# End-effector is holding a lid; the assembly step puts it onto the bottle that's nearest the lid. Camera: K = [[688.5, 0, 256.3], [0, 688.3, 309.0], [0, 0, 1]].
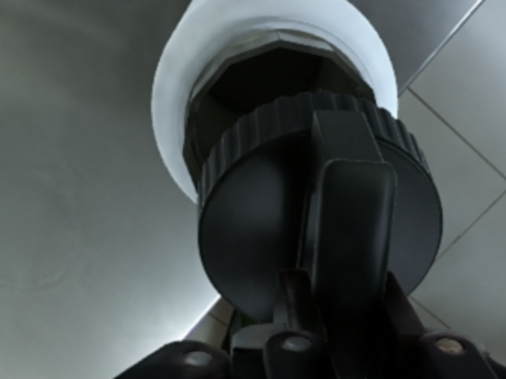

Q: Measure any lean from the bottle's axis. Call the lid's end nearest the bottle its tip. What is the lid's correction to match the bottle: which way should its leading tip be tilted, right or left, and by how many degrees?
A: Left, 3.4 degrees
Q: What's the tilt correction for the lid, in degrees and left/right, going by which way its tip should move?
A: 3.4° left
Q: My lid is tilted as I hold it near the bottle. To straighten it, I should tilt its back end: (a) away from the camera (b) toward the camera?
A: b
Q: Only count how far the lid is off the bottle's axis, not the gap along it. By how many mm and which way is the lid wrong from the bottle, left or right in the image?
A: 3.8 mm right
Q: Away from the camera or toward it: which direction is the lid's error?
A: Away from the camera.
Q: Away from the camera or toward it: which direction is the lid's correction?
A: Toward the camera.
